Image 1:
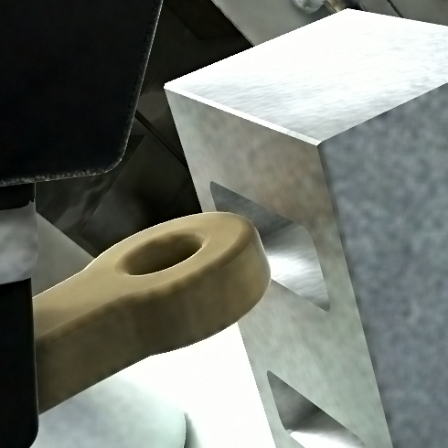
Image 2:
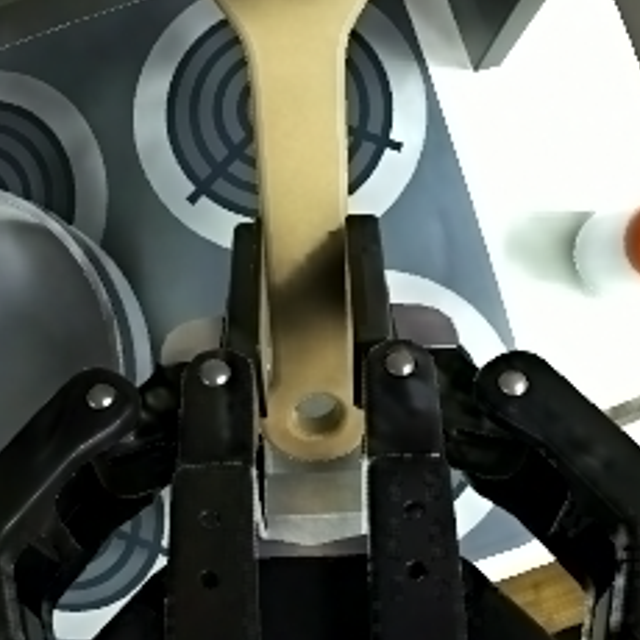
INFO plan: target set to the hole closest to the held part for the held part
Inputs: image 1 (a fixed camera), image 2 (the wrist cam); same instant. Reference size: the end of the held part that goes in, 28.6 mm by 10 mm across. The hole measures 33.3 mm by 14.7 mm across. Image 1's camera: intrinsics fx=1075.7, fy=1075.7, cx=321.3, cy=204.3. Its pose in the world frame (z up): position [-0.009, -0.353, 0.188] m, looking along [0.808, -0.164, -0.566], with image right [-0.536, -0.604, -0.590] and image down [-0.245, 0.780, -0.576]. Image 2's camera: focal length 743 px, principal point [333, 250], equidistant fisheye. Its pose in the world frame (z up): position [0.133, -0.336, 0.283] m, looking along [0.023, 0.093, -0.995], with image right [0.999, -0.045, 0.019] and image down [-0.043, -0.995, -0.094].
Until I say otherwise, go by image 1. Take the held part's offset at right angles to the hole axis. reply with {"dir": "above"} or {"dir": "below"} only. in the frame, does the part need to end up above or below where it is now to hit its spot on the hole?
{"dir": "below"}

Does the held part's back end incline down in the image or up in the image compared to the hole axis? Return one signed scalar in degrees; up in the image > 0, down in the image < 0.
-1

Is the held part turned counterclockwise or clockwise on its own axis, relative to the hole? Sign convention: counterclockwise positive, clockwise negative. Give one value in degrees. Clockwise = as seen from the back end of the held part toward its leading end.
5

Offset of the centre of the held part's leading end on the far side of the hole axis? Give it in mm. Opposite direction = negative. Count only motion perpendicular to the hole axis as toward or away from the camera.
-2.7

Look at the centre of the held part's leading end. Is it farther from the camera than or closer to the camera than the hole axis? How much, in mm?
2.7 mm closer
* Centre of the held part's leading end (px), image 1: [253, 238]
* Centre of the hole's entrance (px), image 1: [266, 242]
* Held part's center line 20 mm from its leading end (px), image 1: [140, 298]
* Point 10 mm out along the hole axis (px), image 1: [212, 270]
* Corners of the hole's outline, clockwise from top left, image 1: [206, 178], [310, 230], [333, 316], [229, 253]
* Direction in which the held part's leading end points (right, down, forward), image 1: [0.80, -0.43, 0.42]
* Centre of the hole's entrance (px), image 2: [325, 453]
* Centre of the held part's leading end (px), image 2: [318, 452]
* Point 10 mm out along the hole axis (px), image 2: [323, 423]
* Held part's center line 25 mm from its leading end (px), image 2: [312, 368]
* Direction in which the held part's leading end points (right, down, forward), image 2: [0.04, 0.92, 0.38]
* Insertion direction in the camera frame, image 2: [0.03, 0.92, 0.40]
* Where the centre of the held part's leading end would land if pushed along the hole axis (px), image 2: [318, 460]
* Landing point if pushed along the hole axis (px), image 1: [267, 231]

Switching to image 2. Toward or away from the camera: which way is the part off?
Toward the camera

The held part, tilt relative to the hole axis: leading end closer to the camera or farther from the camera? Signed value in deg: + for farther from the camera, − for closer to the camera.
-1

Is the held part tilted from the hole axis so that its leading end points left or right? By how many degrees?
1° right
